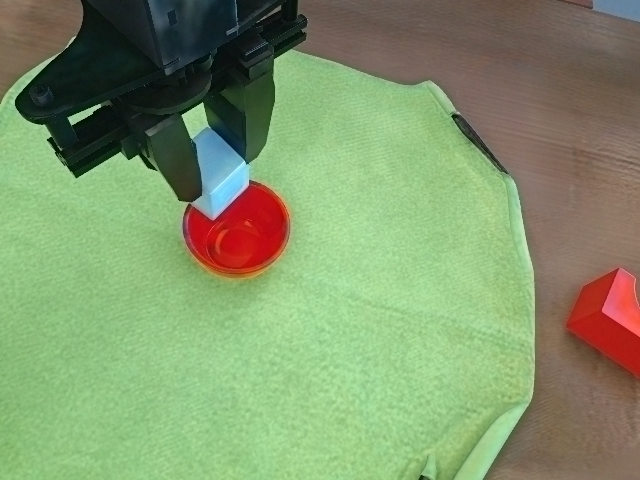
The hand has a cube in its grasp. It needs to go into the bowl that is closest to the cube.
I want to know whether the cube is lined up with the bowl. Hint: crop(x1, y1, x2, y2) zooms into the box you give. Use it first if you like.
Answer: crop(80, 10, 370, 300)
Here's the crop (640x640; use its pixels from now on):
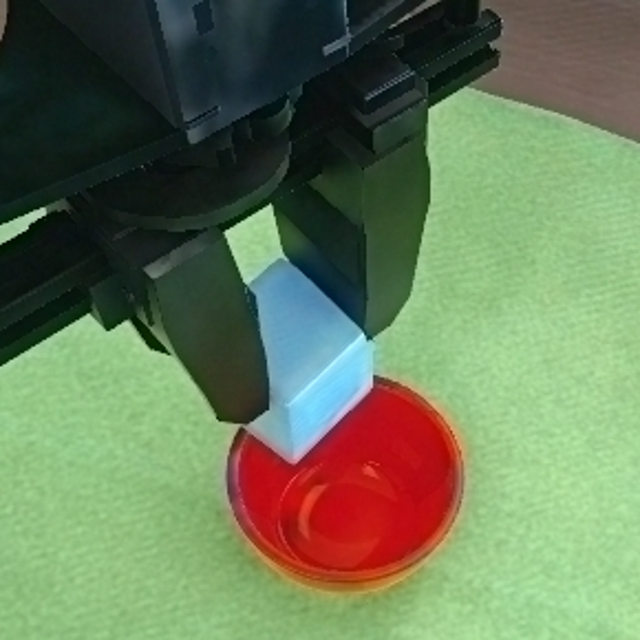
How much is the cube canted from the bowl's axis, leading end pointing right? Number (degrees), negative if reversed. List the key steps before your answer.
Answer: Leading end at (290, 393)
20 mm back along its center line: (284, 338)
If it were straight, that would be at (286, 339)
The difference has a component of 2.3 px left
At about 5.51 px/mm, that's 2.3 / 5.51 = 0.4 mm
Its upper end leans asin(0.4 / 20) = 1° that way, so its leading end points right
Answer: 1
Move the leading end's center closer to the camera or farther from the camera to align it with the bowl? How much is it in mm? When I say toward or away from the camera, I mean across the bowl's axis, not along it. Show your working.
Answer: Leading end at (290, 393), bowl at (347, 471)
Gap along the axis ≈ 3.1 mm
Pushed straight in, it lands at (291, 401)
Its miss has a component of 70.9 px farther from the camera
Scale that way ≈ 4.36 px/mm
Offset = 70.9 / 4.36 = 16.3 mm
Answer: Closer, 16.3 mm
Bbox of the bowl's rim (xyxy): [238, 380, 452, 570]
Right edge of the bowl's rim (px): (453, 469)
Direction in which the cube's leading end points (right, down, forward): [-0.14, 0.42, 0.90]
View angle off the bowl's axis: 26°
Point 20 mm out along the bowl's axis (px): (348, 423)
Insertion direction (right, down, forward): [-0.16, 0.41, 0.90]
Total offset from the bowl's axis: 19.5 mm
